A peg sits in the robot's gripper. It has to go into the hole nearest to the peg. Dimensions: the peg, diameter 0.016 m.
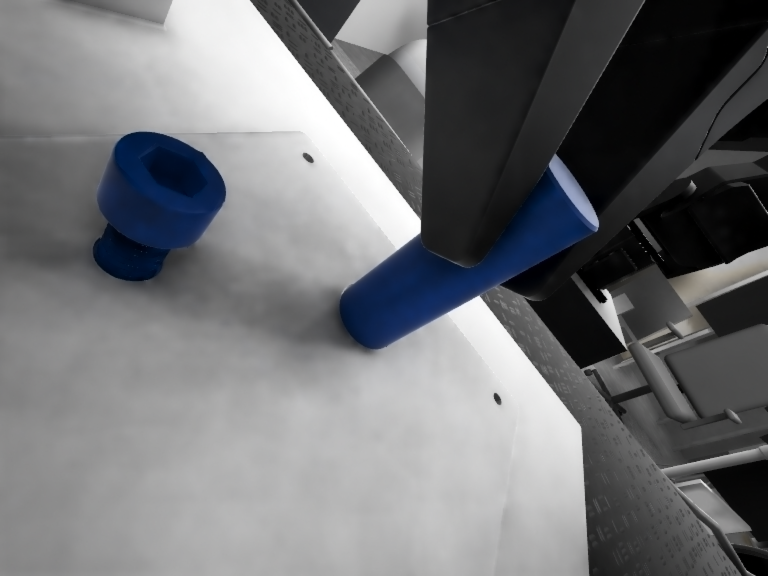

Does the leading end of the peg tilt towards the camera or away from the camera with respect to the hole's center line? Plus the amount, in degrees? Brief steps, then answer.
If it were straight, the peg would be seen about 52° from end-on
It's seen about 48° from end-on
Its back end leans 52 - 48 = 4° towards the camera, so its leading end points away from the camera
Answer: Away, 4 degrees
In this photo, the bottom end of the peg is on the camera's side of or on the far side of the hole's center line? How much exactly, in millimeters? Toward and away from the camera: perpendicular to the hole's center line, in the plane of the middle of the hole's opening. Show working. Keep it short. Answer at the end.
Leading end at (366, 317), hole at (369, 314)
Gap along the axis ≈ 1.6 mm
Pushed straight in, it lands at (362, 320)
Its miss has a component of 9.3 px towards the camera
Scale that way ≈ 2.6 px/mm
Offset = 9.3 / 2.6 = 3.6 mm
Answer: Camera's side, 3.6 mm
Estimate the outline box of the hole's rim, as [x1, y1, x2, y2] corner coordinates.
[341, 283, 395, 347]
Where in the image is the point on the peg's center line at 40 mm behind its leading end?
(517, 219)
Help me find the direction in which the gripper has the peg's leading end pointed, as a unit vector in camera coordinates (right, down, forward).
[-0.65, 0.45, 0.61]
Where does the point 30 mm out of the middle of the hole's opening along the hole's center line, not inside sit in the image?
(468, 244)
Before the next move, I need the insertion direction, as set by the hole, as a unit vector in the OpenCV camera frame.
[-0.67, 0.50, 0.55]
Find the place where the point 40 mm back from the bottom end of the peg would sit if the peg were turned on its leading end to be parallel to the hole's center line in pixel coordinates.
(516, 210)
